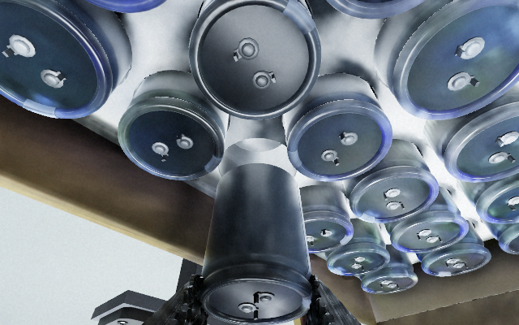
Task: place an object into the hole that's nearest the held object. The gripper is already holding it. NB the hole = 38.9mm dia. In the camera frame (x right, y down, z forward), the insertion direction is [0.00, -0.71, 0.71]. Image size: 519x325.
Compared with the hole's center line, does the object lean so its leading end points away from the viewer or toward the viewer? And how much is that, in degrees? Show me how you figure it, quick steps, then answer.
If it were straight, the object would be seen about 51° from end-on
It's seen about 47° from end-on
Its back end leans 51 - 47 = 4° toward the viewer, so its leading end points away from the viewer
=> Away, 4 degrees
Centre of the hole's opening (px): (257, 168)
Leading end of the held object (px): (258, 192)
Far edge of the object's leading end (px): (257, 217)
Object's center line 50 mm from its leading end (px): (256, 305)
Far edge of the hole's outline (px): (257, 193)
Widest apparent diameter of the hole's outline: 78 px
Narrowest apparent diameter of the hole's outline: 54 px
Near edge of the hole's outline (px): (258, 138)
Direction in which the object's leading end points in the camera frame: [0.01, -0.65, 0.76]
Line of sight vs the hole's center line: 46 degrees
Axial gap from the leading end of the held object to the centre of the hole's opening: 14.9 mm
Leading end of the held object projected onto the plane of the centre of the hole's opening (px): (258, 169)
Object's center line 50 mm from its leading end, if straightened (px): (256, 309)
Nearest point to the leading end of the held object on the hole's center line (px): (257, 191)
